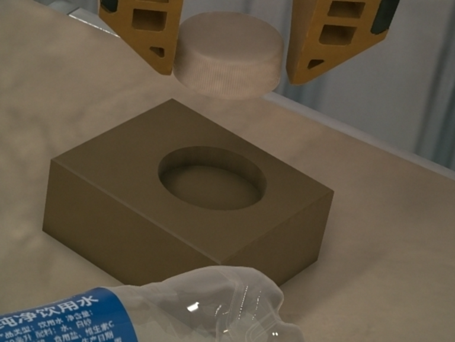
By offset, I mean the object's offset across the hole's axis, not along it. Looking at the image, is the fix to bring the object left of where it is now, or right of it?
The fix is to bring it right.

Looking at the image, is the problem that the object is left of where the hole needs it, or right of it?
It's left of it.

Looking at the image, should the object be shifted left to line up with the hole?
No

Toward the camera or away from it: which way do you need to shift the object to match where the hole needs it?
Toward

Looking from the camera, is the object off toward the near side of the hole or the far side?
Far side

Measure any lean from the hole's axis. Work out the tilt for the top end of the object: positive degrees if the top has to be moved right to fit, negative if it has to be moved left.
+3°

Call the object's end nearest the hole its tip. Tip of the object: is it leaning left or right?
Right.
